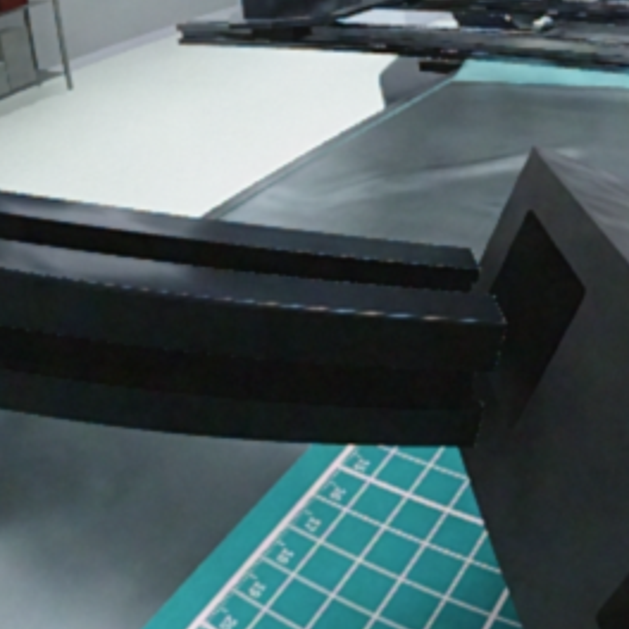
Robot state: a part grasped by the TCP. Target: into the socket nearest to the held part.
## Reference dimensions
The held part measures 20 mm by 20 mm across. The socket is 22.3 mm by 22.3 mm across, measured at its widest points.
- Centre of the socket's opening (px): (520, 315)
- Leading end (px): (470, 345)
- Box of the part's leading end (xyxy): [443, 244, 507, 450]
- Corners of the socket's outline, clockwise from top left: (529, 206), (587, 291), (511, 433), (470, 333)
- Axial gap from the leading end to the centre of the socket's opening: 5 mm
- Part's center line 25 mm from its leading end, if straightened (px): (287, 304)
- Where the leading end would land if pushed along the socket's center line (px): (500, 351)
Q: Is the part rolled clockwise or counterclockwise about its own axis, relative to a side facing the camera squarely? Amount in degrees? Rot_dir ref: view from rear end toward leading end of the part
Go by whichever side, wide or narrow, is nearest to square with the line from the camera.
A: 35 degrees clockwise
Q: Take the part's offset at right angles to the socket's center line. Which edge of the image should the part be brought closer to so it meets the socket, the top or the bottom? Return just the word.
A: top
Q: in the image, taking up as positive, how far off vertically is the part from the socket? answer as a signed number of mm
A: -5 mm
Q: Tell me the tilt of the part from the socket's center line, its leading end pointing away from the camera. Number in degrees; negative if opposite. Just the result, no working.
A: -6
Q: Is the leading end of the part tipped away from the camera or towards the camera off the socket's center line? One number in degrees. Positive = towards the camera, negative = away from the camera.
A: 6
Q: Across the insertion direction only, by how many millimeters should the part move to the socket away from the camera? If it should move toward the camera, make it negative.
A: -4 mm
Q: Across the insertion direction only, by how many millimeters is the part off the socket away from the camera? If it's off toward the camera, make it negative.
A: +4 mm
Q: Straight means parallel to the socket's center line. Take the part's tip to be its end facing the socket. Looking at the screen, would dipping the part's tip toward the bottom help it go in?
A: Yes
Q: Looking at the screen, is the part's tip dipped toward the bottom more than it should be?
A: No
